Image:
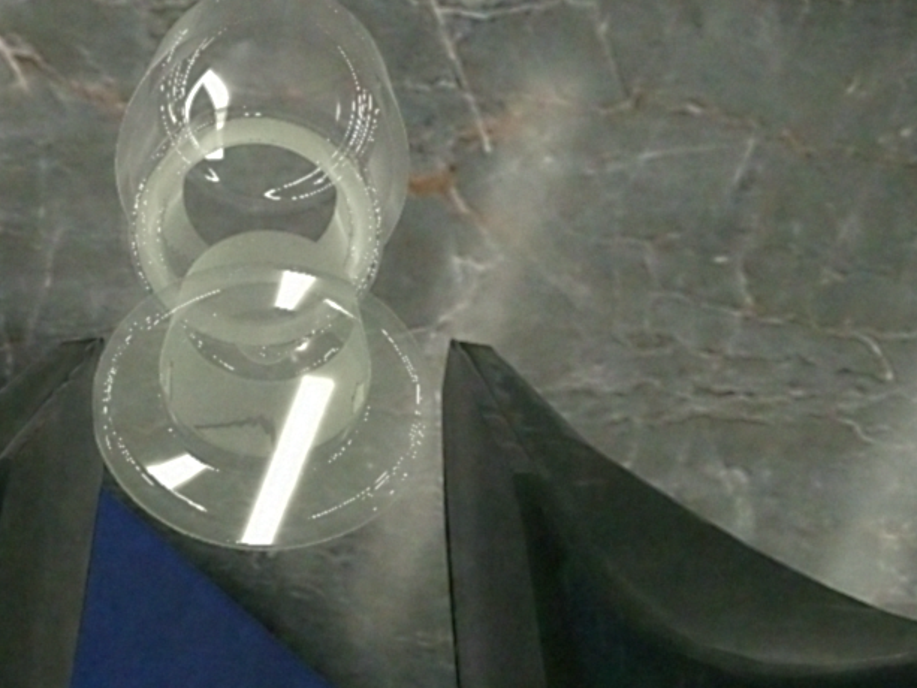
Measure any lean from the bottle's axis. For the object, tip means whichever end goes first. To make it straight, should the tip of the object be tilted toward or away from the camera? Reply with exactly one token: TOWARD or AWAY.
AWAY
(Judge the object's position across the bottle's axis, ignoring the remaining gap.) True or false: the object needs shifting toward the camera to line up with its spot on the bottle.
True
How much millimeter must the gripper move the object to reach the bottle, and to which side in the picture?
2.2 mm to the left
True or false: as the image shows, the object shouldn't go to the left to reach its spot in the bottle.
False
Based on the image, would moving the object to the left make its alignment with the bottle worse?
No
